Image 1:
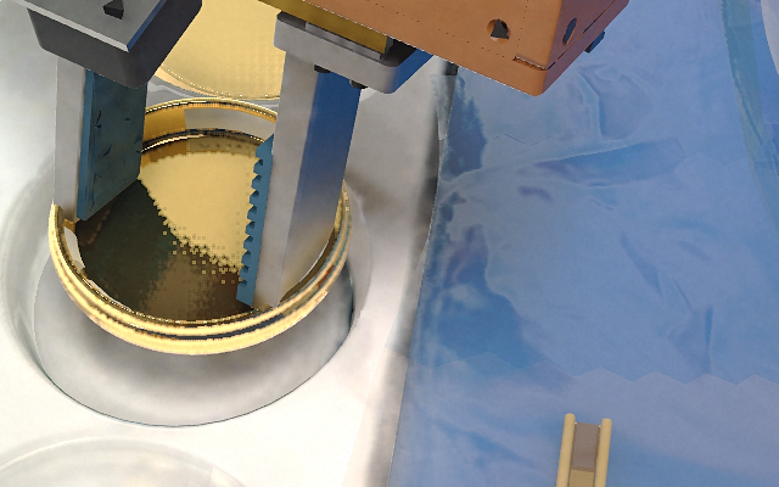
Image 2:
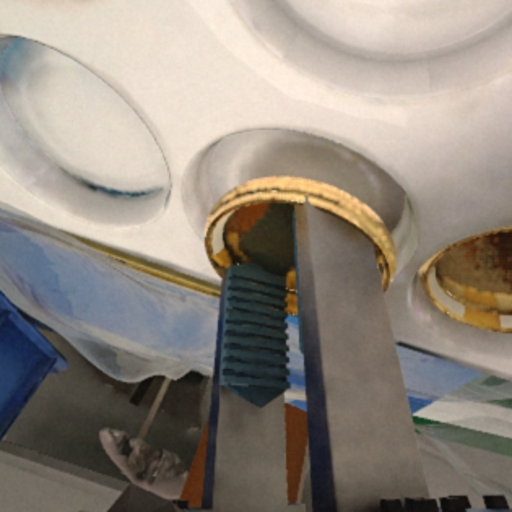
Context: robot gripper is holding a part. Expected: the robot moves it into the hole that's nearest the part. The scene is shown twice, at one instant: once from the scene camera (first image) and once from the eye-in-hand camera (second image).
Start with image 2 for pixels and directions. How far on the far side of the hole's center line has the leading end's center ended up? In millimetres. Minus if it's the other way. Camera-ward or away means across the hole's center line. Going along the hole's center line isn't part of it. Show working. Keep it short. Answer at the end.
Image 2: leading end at [299, 244], hole at [292, 226]
Image 1: leading end at [202, 236], hole at [184, 259]
Let g be the gap along the axis, d the offset away from image 2's camera, and s the offset to the right in image 2
s ≈ 4.2 mm
In image 2 it looks 5.2 mm out along the axis: 0.75 g + 0.66 d - 0.01 s = 5.2
In image 1 it looks 4.6 mm across the axis (right is positive): 0.96 d + 0.27 s = 4.6
Solving: g = 3.8 mm, d = 3.6 mm
=> 3.6
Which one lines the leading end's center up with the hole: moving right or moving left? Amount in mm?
left, 4.2 mm
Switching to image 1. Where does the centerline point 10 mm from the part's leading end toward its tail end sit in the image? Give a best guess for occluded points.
[199, 209]
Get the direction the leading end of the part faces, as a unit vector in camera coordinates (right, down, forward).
[0.00, 0.60, 0.80]
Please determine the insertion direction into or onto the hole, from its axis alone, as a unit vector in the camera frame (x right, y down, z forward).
[0.00, 0.58, 0.81]
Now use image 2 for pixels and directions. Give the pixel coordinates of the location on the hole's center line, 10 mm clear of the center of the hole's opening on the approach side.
[286, 247]
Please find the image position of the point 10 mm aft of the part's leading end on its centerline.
[293, 266]
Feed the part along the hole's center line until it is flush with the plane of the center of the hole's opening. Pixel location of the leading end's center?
[301, 236]
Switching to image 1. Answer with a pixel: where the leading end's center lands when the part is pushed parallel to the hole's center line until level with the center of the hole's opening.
[203, 246]
